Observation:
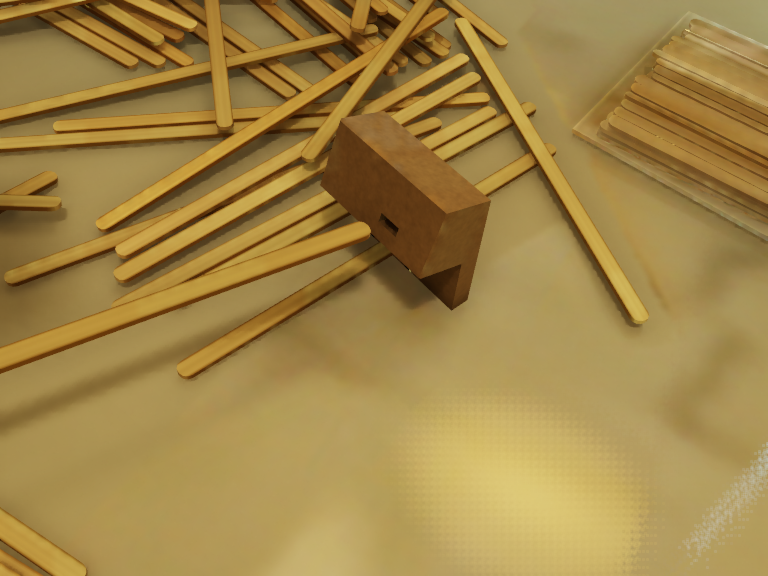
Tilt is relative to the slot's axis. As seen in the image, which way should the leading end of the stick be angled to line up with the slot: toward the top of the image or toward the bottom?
bottom
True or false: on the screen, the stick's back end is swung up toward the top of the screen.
False
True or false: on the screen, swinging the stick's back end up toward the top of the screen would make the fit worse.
False
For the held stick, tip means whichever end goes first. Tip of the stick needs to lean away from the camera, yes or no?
Yes
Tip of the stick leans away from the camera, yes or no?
No
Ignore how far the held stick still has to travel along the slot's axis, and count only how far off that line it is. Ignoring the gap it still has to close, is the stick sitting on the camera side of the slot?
Yes
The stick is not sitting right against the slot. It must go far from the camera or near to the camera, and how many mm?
Far from the camera, by 0.9 mm.
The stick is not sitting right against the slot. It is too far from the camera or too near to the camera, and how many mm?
Too near to the camera, by 0.9 mm.
